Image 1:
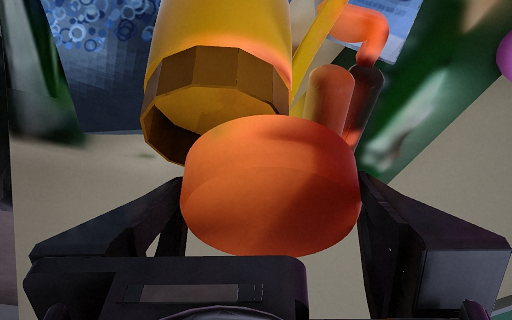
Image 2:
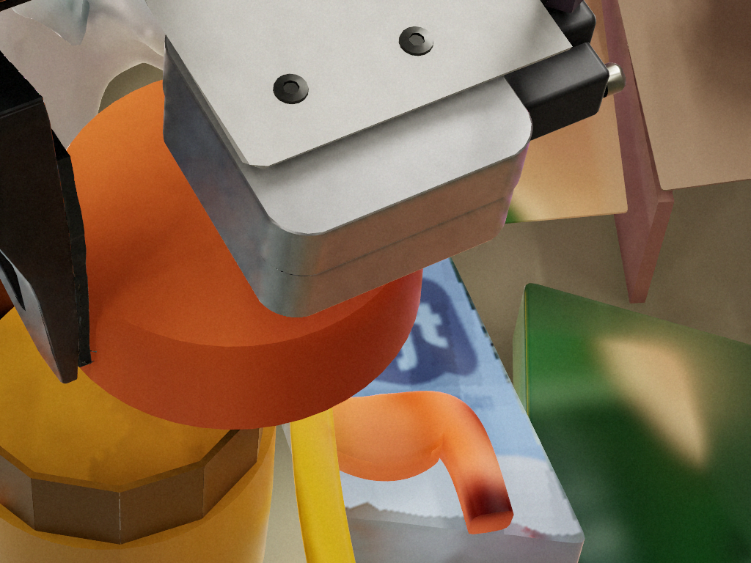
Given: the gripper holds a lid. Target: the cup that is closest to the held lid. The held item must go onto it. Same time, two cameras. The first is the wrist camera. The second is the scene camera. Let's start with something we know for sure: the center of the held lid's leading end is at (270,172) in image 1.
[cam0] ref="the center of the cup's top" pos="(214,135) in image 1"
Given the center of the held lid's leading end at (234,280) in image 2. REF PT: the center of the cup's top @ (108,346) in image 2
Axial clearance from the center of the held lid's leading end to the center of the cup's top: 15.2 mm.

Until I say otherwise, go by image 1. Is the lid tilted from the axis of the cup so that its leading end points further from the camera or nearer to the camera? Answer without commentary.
Further
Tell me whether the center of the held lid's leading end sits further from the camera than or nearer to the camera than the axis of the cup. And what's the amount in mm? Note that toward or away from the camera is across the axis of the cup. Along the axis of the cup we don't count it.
Further, 3.1 mm
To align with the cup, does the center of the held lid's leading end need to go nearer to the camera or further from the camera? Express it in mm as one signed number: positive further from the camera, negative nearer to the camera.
-3.1
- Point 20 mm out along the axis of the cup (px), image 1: (211,174)
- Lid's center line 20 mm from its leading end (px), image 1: (270,212)
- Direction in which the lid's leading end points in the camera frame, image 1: [0.02, -0.78, 0.63]
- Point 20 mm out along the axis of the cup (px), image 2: (106,289)
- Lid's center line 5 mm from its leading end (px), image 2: (234,264)
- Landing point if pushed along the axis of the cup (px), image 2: (232,324)
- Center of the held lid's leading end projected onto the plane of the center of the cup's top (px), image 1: (270,142)
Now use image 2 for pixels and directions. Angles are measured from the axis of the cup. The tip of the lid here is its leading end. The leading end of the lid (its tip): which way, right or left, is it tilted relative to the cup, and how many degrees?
Right, 2°
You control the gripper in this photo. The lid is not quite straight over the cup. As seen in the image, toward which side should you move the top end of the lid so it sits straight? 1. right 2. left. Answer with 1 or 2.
1
